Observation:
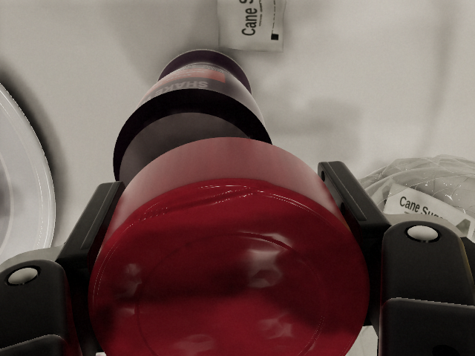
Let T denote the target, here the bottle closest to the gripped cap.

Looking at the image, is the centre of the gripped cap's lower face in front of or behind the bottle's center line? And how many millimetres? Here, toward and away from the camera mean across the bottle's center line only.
1.3 mm in front
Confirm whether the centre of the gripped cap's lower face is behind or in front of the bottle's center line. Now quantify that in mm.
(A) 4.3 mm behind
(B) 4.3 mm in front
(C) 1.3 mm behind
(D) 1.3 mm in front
D
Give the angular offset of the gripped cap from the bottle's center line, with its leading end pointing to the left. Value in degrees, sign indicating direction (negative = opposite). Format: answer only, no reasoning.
1
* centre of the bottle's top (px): [193, 183]
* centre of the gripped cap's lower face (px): [226, 245]
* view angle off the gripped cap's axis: 32°
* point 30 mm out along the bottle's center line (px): [186, 236]
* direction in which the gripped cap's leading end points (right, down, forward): [-0.06, -0.40, 0.91]
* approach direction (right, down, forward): [-0.04, -0.39, 0.92]
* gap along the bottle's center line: 35.2 mm
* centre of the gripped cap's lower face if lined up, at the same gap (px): [184, 249]
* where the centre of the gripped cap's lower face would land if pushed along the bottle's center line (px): [224, 180]
